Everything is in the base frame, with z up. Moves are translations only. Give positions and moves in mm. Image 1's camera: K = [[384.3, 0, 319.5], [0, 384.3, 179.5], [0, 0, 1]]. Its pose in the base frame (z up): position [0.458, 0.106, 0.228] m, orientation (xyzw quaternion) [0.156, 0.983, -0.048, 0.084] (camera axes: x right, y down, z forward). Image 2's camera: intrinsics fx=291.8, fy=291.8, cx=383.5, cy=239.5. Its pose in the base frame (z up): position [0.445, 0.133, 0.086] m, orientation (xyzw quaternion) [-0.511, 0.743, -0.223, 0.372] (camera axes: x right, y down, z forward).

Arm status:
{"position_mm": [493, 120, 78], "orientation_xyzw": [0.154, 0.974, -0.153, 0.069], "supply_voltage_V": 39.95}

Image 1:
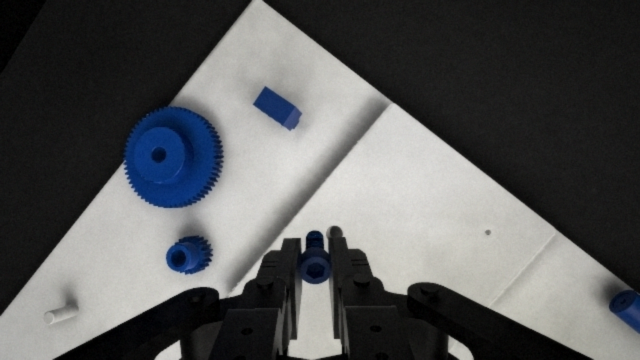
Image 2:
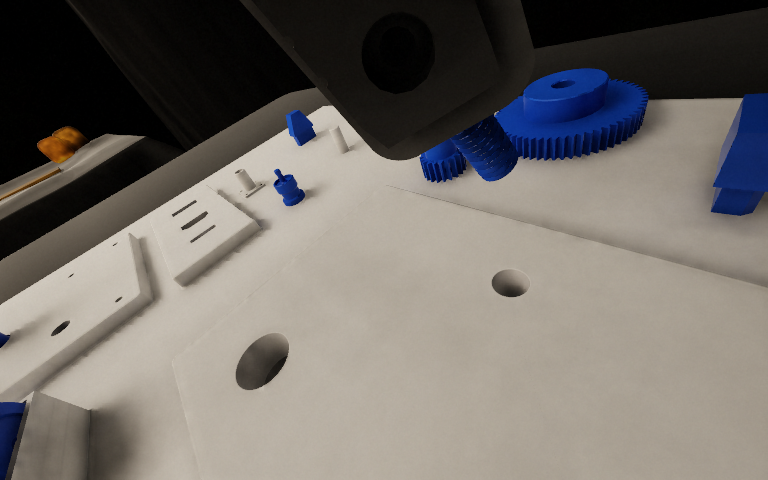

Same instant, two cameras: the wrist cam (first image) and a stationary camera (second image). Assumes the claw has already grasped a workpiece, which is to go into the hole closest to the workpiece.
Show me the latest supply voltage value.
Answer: 39.95 V
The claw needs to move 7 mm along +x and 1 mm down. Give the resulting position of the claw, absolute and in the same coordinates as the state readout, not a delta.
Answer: [500, 120, 77]
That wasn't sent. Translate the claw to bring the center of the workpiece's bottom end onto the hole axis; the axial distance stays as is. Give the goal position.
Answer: [489, 122, 78]
